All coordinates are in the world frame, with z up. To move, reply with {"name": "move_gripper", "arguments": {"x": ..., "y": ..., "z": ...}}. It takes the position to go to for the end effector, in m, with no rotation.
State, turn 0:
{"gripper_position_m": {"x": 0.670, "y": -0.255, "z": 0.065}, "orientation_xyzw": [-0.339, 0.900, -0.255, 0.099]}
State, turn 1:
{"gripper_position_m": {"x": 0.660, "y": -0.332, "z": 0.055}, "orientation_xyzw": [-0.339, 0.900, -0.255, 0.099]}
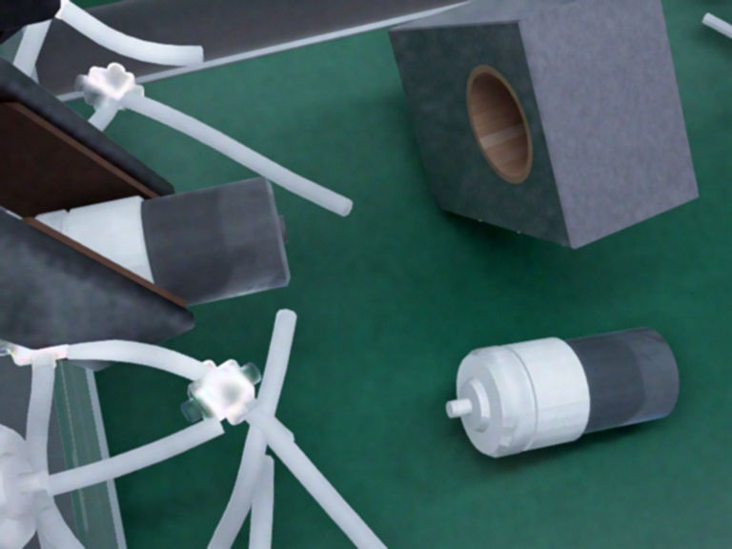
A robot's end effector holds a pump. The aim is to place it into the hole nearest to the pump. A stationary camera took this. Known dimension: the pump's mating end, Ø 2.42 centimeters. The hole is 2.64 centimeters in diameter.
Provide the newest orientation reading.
[-0.339, 0.900, -0.255, 0.099]

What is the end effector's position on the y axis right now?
-0.332 m

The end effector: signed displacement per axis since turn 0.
{"x": -0.010, "y": -0.077, "z": -0.010}
